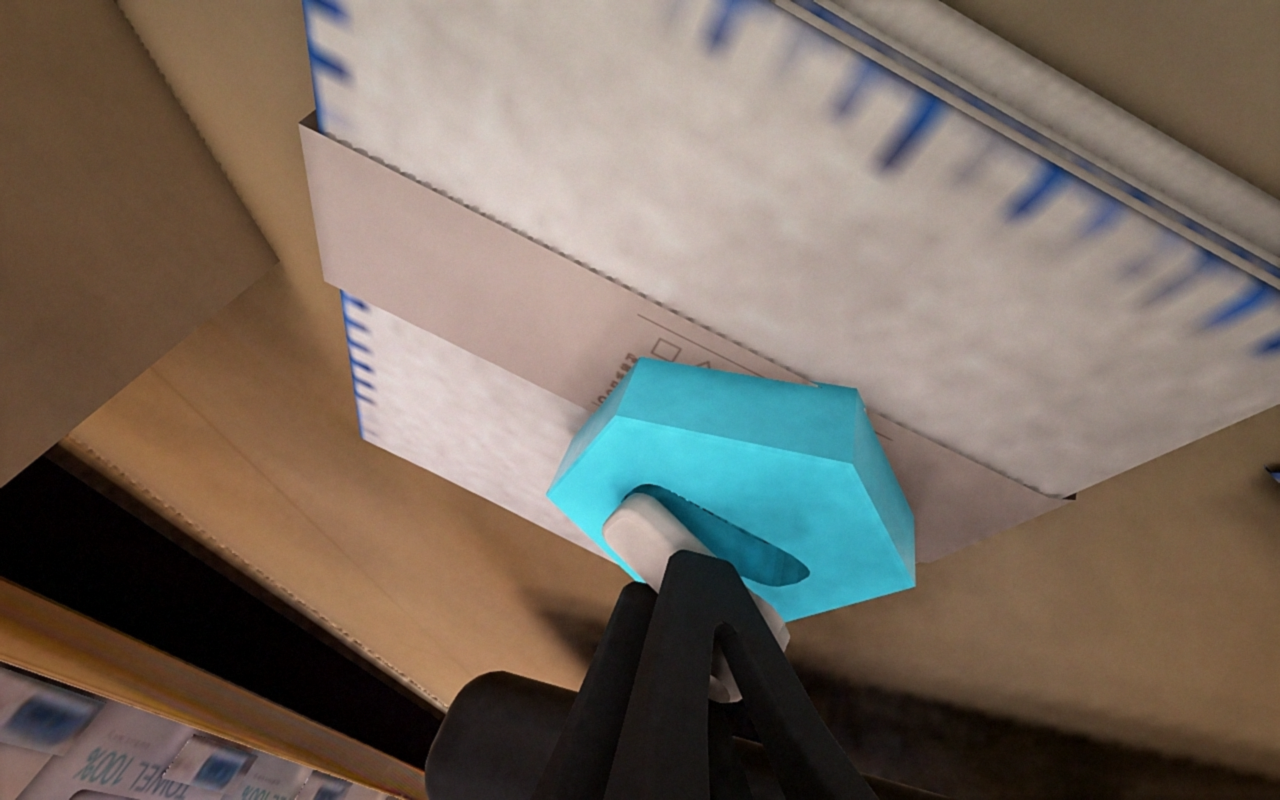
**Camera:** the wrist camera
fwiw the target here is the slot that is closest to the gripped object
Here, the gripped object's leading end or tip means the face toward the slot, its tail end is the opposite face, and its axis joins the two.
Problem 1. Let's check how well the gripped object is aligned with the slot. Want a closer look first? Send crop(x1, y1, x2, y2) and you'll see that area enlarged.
crop(530, 450, 850, 770)
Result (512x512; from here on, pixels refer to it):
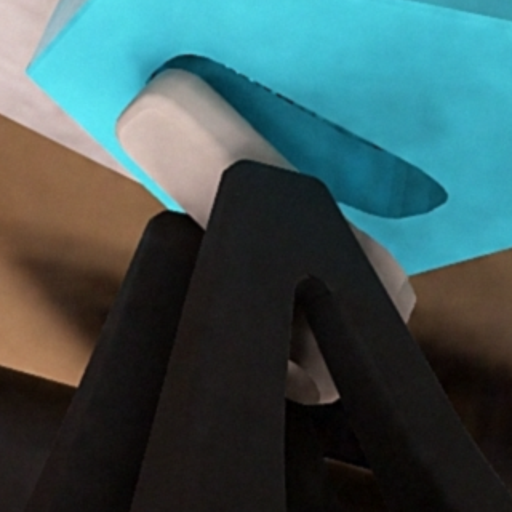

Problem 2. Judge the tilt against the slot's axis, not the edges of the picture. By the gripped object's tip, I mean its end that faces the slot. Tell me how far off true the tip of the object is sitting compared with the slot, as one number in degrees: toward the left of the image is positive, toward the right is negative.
-16°

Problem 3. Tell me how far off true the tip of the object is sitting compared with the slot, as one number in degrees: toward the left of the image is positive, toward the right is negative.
-16°

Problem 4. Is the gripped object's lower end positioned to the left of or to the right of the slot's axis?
left

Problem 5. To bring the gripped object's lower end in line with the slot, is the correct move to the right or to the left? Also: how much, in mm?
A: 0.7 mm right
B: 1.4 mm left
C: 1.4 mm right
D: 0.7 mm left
C

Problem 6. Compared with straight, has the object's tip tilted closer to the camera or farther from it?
Farther from the camera.

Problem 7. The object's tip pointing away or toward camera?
away
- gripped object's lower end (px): (275, 191)
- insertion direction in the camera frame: [0.29, -0.72, 0.63]
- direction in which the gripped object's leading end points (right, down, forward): [0.53, -0.50, 0.68]
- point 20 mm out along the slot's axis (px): (266, 276)
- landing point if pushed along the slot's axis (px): (288, 137)
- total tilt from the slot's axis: 19 degrees
